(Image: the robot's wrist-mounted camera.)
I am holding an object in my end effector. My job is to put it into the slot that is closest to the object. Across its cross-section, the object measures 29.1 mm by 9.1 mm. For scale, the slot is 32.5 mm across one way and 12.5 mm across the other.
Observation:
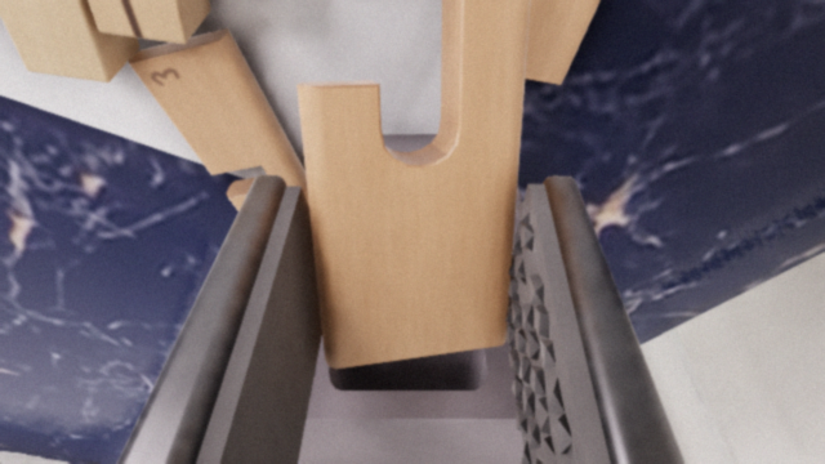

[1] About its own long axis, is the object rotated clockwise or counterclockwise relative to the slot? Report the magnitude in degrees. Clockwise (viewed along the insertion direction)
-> counterclockwise, 13°

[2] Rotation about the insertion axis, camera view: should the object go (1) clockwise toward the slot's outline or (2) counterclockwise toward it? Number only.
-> 1

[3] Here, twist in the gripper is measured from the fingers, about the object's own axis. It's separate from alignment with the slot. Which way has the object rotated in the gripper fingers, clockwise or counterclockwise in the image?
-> Counterclockwise

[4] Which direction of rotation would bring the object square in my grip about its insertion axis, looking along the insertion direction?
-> Clockwise

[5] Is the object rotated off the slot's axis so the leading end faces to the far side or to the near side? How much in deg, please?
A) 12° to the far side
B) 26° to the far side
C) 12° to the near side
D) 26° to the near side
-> D

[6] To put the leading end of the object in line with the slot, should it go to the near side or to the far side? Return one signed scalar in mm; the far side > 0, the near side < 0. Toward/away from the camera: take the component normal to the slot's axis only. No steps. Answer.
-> 7.8

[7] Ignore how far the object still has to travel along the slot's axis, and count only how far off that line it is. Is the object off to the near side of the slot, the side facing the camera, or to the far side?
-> near

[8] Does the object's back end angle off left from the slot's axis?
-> no

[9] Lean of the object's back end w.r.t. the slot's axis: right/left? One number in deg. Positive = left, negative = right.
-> -2

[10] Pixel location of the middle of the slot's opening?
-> (407, 361)

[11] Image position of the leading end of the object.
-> (416, 341)

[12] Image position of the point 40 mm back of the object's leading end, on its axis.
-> (412, 80)

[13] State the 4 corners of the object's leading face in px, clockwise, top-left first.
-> (324, 337), (491, 316), (512, 346), (325, 373)

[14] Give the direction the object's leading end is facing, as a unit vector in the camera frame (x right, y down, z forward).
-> [0.01, 0.93, 0.37]

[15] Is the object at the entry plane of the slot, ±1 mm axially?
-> no

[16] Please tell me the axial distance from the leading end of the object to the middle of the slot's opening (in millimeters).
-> 22.0 mm

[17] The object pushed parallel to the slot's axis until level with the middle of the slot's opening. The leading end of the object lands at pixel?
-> (418, 397)

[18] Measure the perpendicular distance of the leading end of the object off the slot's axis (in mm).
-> 8.0 mm
